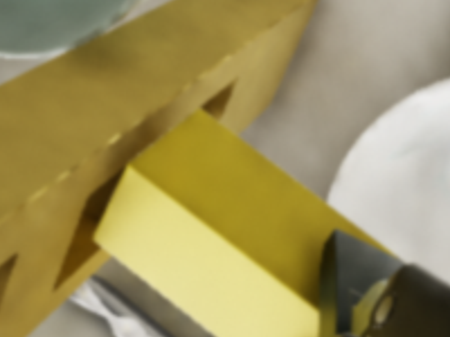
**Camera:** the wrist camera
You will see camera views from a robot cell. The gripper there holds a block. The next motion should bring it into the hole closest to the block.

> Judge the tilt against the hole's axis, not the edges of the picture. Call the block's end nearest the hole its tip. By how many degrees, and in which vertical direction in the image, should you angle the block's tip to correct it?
7° down
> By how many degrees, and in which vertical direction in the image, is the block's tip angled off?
7° up
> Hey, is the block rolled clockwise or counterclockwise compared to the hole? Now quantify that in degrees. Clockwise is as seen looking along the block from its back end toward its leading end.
9° counterclockwise
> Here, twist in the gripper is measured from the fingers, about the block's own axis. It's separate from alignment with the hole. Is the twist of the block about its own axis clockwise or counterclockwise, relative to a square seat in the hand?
Counterclockwise
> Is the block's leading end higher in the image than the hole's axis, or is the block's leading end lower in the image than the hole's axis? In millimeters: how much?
13 mm higher
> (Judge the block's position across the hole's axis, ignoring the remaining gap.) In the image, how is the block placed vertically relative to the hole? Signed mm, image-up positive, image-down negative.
+13 mm
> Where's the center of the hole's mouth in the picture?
[104, 215]
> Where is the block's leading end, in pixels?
[145, 170]
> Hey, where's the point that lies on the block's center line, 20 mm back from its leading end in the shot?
[215, 224]
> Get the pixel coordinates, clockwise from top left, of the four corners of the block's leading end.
[127, 161], [199, 104], [161, 178], [89, 240]
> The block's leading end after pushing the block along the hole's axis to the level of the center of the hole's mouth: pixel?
[132, 163]
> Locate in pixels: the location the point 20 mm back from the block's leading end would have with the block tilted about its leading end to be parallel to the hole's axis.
[221, 214]
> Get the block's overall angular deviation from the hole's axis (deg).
7
